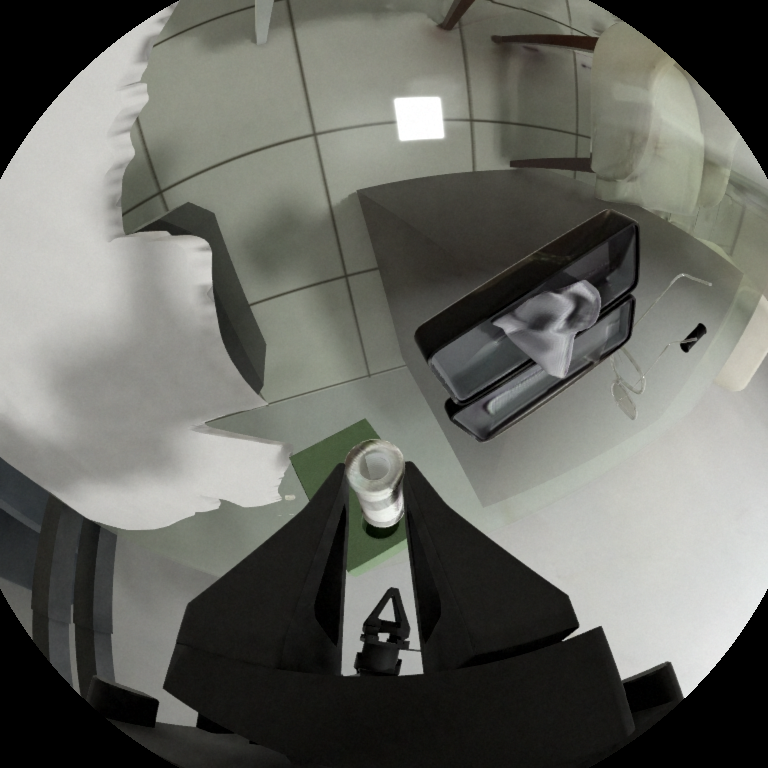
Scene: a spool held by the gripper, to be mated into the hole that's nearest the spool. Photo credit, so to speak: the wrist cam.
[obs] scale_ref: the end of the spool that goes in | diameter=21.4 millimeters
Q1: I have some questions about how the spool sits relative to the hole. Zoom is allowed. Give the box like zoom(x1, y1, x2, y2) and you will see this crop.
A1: zoom(300, 420, 480, 600)
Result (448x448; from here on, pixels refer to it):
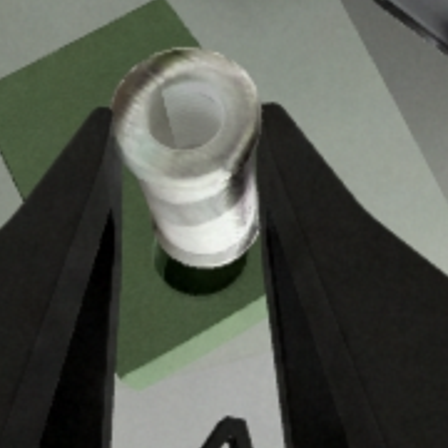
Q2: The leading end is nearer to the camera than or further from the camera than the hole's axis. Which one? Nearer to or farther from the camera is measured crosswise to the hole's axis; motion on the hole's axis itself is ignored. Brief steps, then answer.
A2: Leading end at (206, 216), hole at (199, 250)
Gap along the axis ≈ 36.8 mm
Pushed straight in, it lands at (220, 267)
Its miss has a component of 21.6 px nearer to the camera
Scale that way ≈ 3.84 px/mm
Offset = 21.6 / 3.84 = 5.6 mm
Answer: nearer
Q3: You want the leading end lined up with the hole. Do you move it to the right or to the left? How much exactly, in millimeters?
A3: left, 3.5 mm
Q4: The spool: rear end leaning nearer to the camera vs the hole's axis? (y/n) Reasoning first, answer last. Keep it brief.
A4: If it were straight, the spool would be seen about 21° from end-on
It's seen about 17° from end-on
Its rear end leans 21 - 17 = 4° nearer to the camera, so its leading end points further from the camera
Answer: yes
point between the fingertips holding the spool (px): (188, 135)
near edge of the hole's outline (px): (213, 294)
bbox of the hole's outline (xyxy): [152, 206, 248, 295]
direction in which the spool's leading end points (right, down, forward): [0.07, 0.64, 0.76]
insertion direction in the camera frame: [0.09, 0.69, 0.72]
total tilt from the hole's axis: 4°
